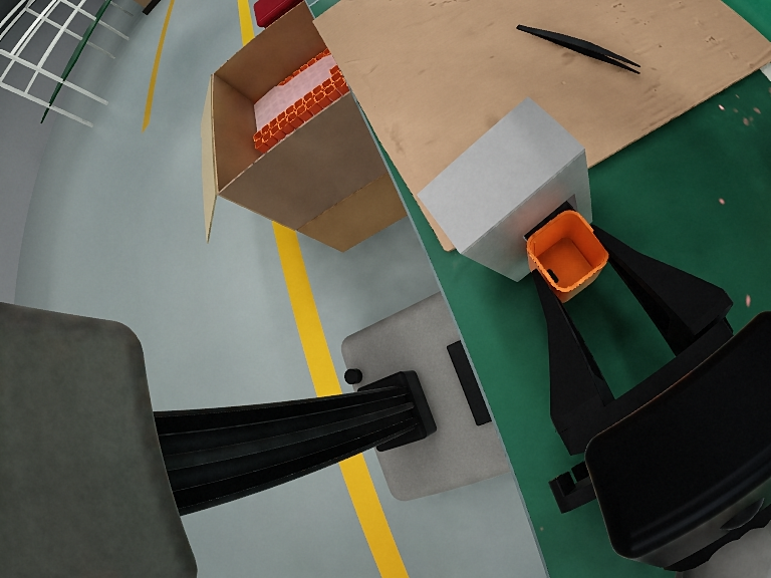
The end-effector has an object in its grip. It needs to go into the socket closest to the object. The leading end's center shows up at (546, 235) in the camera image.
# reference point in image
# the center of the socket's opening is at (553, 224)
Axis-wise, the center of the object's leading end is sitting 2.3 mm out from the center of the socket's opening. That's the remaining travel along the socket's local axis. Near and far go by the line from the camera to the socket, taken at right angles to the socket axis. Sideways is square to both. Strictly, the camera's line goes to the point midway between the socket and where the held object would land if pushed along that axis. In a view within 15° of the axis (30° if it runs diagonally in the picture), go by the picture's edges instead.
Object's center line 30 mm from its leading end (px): (582, 282)
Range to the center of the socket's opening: 19.5 cm
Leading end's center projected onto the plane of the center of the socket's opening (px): (543, 232)
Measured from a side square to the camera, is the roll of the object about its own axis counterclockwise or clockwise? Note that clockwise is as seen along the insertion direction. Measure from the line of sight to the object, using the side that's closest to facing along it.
Clockwise
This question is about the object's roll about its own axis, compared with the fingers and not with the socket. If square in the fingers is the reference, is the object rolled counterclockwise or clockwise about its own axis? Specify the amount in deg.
Clockwise, 11°
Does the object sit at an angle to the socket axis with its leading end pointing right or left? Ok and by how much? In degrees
0°
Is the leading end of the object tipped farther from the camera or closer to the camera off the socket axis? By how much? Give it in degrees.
0°
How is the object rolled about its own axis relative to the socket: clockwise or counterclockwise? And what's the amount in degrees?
Clockwise, 11°
